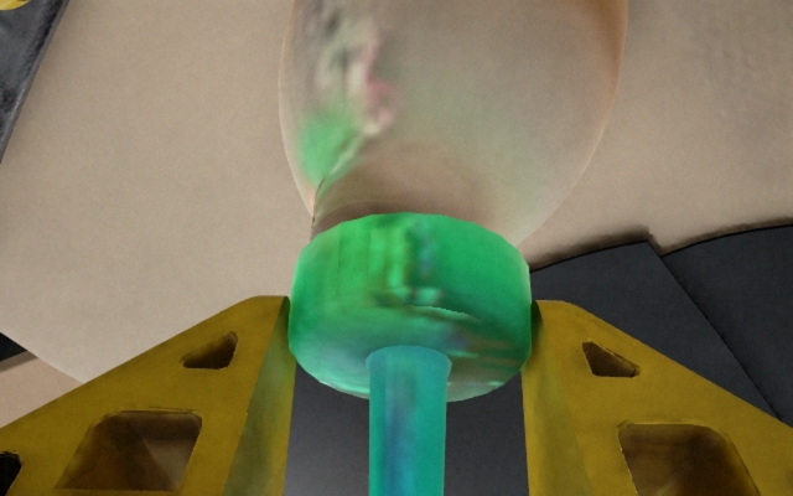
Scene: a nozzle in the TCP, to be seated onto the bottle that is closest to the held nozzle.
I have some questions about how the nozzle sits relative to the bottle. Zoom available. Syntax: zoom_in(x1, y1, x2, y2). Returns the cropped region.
zoom_in(170, 26, 640, 496)
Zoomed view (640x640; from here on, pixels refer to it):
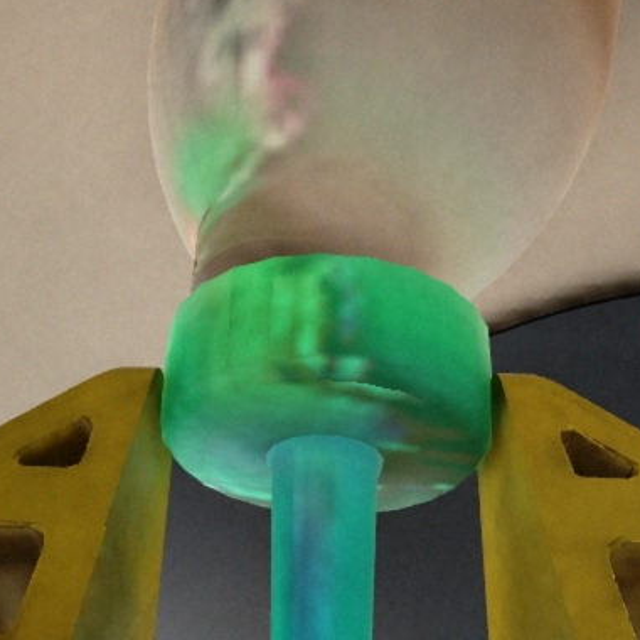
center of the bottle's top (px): (297, 325)
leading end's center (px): (329, 343)
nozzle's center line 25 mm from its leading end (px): (320, 587)
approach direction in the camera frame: [0.21, -0.68, 0.70]
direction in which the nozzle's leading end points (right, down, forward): [0.04, -0.83, 0.56]
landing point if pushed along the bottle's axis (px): (338, 307)
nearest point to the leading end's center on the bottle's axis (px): (287, 361)
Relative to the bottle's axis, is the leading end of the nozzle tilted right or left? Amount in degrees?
left, 11 deg
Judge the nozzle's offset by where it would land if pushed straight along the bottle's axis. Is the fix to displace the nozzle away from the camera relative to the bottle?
Yes
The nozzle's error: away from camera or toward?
Toward the camera.
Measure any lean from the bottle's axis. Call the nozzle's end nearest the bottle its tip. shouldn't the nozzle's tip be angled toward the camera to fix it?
no
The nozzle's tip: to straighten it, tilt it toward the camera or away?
Away, by 10°.
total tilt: 15 deg
